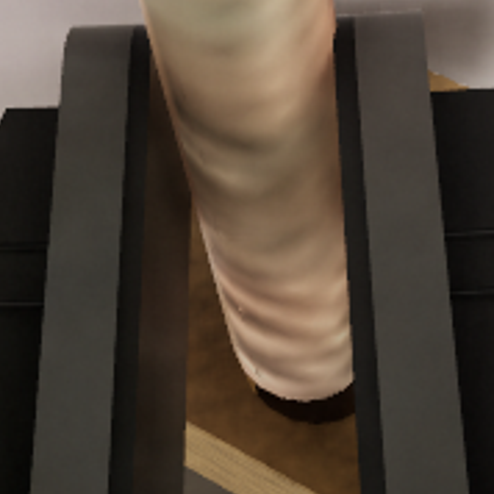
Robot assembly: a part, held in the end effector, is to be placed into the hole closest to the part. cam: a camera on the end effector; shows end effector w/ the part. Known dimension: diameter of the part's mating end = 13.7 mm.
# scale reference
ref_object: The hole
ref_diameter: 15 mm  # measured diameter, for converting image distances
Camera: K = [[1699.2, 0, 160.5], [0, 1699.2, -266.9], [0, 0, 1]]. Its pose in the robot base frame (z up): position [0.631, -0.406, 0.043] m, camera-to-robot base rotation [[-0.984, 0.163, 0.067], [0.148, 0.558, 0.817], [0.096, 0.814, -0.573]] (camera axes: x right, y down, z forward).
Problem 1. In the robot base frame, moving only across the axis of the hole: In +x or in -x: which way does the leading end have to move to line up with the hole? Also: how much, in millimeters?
0.7 mm -x
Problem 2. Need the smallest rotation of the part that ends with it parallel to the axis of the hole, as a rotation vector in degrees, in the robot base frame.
[-9, 0, 1]
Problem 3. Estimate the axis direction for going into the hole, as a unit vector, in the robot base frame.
[0.00, 1.00, 0.00]
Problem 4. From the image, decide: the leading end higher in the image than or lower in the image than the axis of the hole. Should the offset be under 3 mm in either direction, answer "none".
none
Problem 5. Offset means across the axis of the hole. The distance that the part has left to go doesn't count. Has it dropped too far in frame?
Yes
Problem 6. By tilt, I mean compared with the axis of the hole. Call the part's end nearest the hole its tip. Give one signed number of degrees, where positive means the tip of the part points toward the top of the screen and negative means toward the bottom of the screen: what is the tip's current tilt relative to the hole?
-9.5
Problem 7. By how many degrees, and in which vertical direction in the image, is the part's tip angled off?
9.5° down
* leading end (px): (304, 332)
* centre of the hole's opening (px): (315, 343)
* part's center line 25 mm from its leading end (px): (279, 205)
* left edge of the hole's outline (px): (238, 346)
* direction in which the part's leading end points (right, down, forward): [0.15, 0.69, 0.71]
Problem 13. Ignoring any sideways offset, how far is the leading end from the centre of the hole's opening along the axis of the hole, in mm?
Unclear from nearly end-on: roughly 4 to 23 mm. A look from the side would settle it.
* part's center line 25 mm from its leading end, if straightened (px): (280, 251)
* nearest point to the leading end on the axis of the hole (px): (310, 325)
